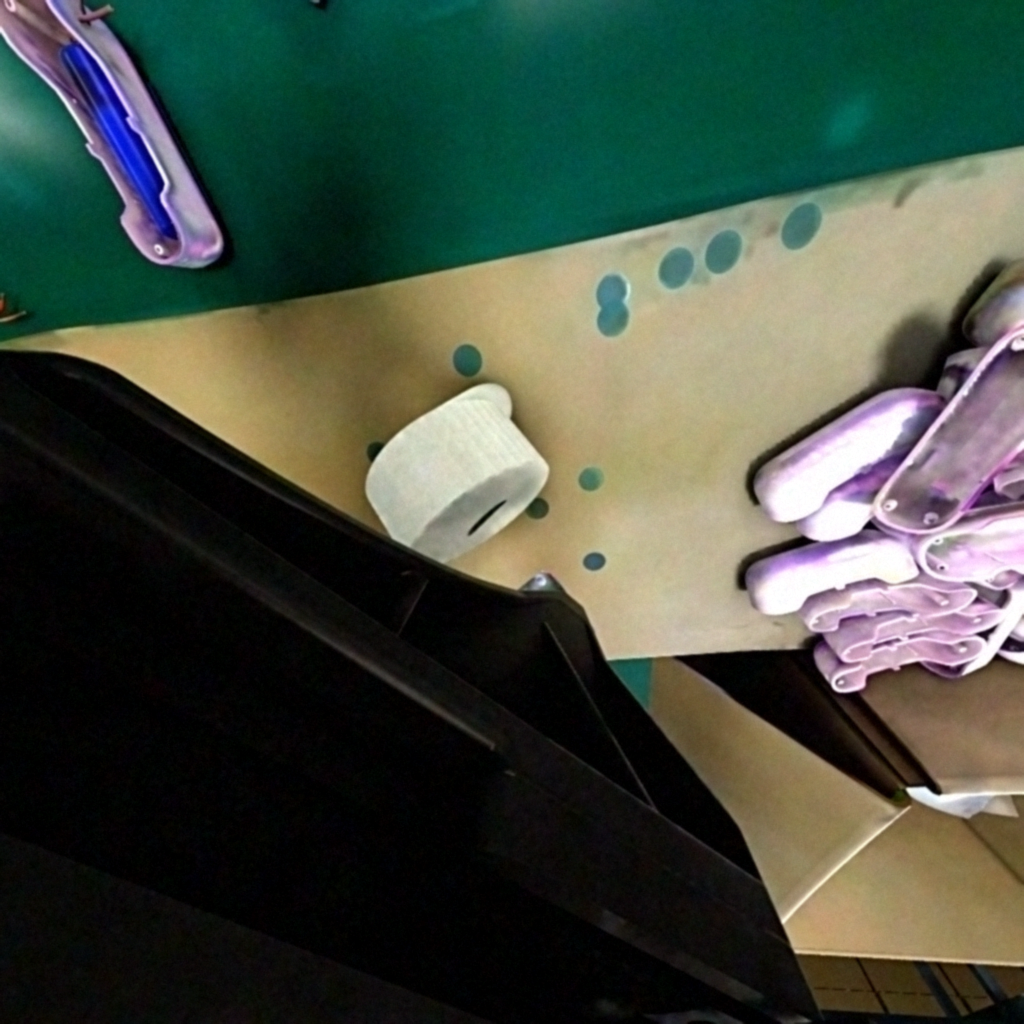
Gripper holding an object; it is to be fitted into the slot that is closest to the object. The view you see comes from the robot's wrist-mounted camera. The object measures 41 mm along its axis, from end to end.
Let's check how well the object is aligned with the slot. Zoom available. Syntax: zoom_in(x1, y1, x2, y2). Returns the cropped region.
zoom_in(420, 470, 600, 650)
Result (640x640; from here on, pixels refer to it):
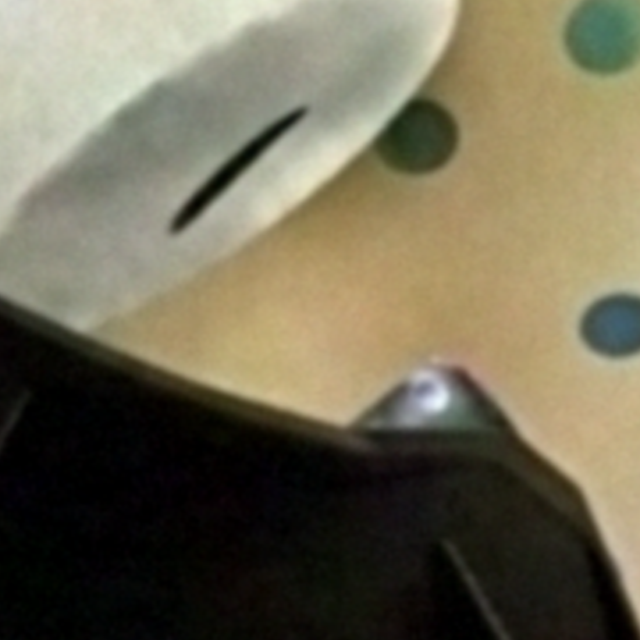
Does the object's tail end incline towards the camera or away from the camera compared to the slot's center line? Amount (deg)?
1 degree away
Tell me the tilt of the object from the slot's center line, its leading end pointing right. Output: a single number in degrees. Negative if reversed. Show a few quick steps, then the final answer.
Leading end at (383, 397)
10 mm back along its center line: (437, 471)
If it were straight, that would be at (437, 472)
The difference has a component of 0.5 px right
At about 9.1 px/mm, that's 0.5 / 9.1 = 0.1 mm
Its tail end leans asin(0.1 / 10) = 1° that way, so its leading end points left
Final answer: -1
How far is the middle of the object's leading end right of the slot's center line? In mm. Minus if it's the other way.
-0.4
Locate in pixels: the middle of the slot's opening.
(227, 175)
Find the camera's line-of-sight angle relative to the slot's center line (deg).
73
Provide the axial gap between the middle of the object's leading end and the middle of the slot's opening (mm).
32.9
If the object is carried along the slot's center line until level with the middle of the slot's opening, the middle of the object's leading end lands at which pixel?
(219, 170)
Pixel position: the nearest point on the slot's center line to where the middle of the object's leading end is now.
(387, 396)
